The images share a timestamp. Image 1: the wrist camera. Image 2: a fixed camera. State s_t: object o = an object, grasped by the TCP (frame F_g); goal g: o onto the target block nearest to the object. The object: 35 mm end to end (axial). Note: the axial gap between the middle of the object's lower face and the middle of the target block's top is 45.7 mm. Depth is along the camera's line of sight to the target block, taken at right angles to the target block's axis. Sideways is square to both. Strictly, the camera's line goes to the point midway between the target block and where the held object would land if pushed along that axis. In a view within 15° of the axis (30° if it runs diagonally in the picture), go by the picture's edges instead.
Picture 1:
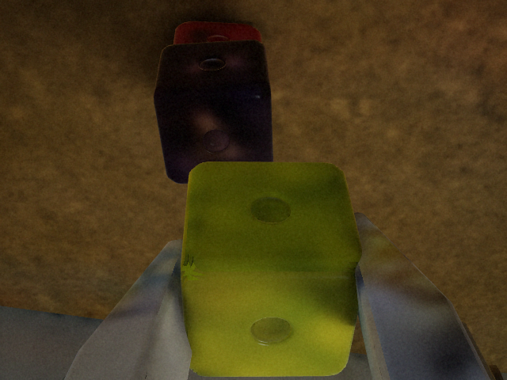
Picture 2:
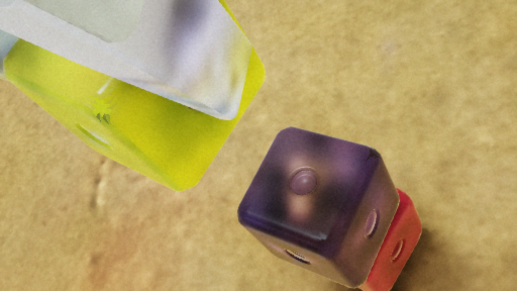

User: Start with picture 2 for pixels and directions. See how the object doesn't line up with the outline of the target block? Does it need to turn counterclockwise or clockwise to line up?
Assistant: counterclockwise

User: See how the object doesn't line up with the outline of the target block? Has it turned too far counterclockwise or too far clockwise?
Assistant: clockwise
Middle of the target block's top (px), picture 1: [216, 141]
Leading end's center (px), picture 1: [264, 214]
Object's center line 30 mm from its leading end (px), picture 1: [269, 310]
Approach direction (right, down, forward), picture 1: [-0.04, -0.63, 0.77]
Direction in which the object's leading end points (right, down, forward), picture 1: [-0.03, -0.64, 0.77]
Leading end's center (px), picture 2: [180, 114]
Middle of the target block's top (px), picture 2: [303, 181]
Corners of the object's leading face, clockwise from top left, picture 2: [171, 45], [273, 75], [192, 199], [94, 150]
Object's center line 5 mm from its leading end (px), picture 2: [170, 103]
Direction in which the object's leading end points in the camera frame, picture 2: [0.37, 0.50, 0.78]
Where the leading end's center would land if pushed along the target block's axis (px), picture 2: [254, 195]
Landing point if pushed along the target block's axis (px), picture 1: [256, 114]
